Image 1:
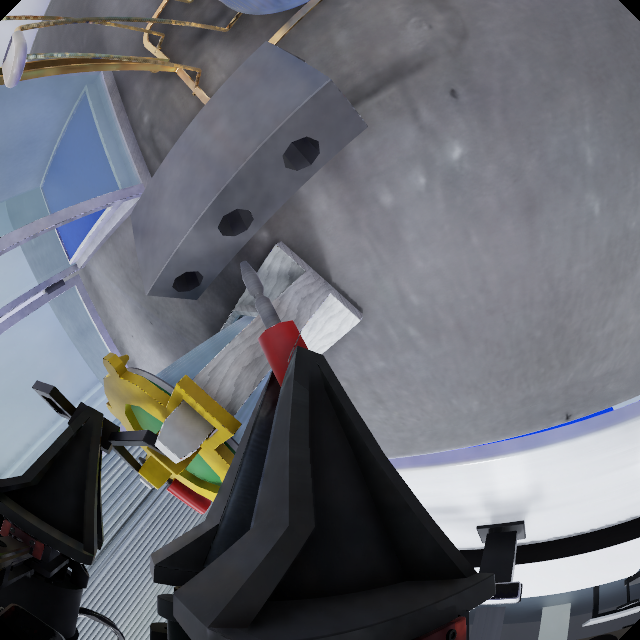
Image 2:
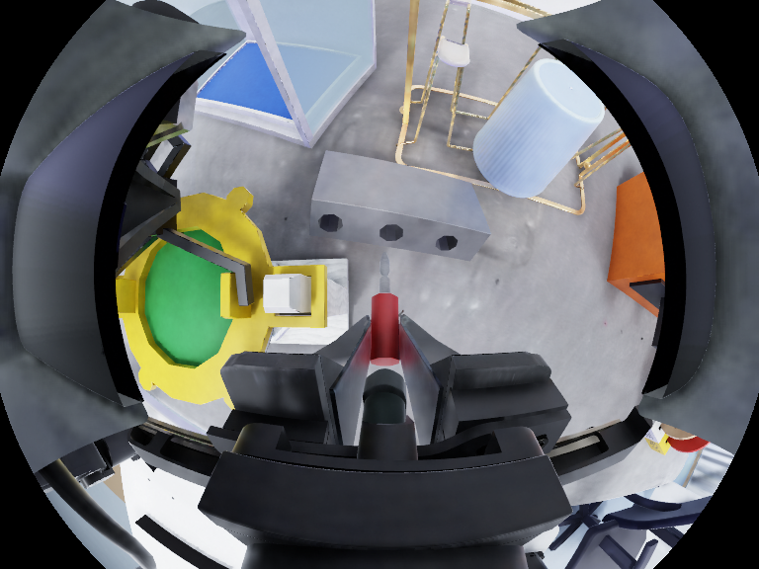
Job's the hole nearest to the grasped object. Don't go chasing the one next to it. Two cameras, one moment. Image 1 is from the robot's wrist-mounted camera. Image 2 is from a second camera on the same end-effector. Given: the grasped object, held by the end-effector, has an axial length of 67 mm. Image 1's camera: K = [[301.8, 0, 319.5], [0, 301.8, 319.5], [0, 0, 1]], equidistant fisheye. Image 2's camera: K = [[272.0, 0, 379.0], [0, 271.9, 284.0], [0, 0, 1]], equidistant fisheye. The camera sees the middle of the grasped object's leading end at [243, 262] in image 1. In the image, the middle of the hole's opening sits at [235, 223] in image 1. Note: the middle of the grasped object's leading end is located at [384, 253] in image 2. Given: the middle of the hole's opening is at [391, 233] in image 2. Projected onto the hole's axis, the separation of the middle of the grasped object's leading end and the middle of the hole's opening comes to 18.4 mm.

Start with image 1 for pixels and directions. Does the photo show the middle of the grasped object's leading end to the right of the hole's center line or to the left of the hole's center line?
left
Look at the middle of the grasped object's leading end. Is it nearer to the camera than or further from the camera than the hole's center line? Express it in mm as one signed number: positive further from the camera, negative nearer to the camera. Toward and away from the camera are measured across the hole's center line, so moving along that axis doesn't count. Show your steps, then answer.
Image 1: leading end at [243, 262], hole at [235, 223]
Image 2: leading end at [384, 253], hole at [391, 233]
Let g be the gap along the axis, d the offset away from image 1's camera, and s the offset to the right in image 1
s ≈ -4.3 mm
In image 1 it looks 15.3 mm out along the axis: 0.75 g + 0.67 d + 0.01 s = 15.3
In image 2 it looks -4.7 mm across the axis (right is positive): -0.78 d + 0.63 s = -4.7
Solving: g = 18.2 mm, d = 2.6 mm
=> 2.6
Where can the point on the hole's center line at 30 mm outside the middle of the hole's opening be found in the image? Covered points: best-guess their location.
[262, 276]
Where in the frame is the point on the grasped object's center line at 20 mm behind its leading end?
[262, 303]
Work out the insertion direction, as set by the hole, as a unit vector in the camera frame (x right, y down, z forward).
[-0.47, -0.83, 0.31]
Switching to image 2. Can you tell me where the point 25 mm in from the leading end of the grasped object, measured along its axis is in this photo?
[384, 288]
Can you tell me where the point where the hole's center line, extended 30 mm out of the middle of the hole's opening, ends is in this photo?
[393, 269]
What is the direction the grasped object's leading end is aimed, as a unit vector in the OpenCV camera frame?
[0.01, -0.84, 0.55]
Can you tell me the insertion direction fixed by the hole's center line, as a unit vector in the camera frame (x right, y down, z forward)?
[-0.01, -0.83, 0.56]
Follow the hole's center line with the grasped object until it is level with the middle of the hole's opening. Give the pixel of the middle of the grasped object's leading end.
[384, 231]
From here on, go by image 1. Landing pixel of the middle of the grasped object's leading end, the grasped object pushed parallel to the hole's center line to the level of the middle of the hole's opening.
[228, 231]
